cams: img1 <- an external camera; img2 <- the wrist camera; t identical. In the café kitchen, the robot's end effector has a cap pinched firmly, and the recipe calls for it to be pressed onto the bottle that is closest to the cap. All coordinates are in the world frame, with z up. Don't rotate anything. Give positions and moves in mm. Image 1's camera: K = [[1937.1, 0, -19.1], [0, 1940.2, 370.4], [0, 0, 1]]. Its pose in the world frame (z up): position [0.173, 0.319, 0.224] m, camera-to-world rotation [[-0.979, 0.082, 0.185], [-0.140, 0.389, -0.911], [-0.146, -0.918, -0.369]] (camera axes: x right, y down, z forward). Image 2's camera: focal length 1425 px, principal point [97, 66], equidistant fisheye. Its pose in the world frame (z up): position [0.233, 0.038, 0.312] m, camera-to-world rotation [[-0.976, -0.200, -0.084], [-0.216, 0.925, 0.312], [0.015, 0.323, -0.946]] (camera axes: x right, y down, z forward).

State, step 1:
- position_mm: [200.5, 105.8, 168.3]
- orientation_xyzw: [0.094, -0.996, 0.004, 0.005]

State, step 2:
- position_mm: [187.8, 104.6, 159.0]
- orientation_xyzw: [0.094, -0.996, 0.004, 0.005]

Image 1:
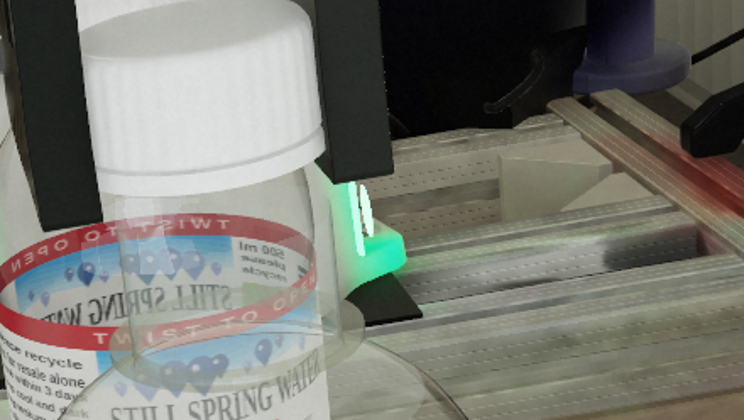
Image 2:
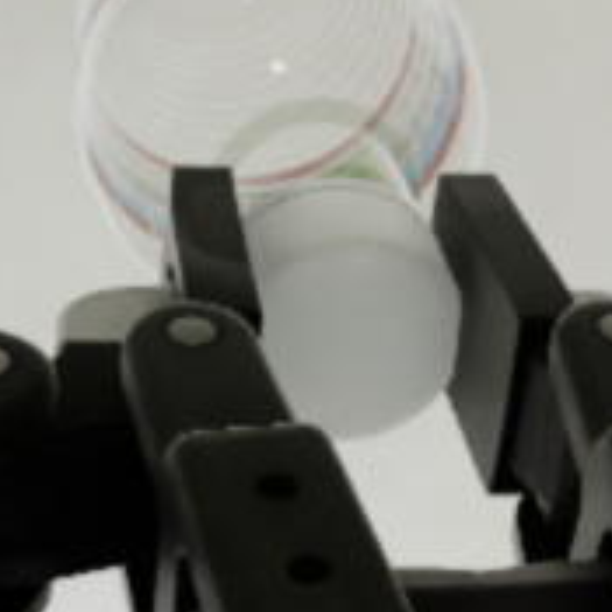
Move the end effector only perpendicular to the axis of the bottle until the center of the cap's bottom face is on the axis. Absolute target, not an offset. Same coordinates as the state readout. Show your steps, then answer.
Now at [187.8, 104.6, 159.0]
Move by [-1.7, -0.8, 0.0]
x: 187.8 - 1.7 = 186.1
y: 104.6 - 0.8 = 103.8
z: 159.0 + 0.0 = 159.0
Final answer: [186.1, 103.8, 159.0]
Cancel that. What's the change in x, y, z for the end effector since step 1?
[-12.7, -1.2, -9.3]
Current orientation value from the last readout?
[0.094, -0.996, 0.004, 0.005]
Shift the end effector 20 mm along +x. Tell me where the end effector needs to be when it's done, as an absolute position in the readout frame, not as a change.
[207.8, 104.6, 159.0]
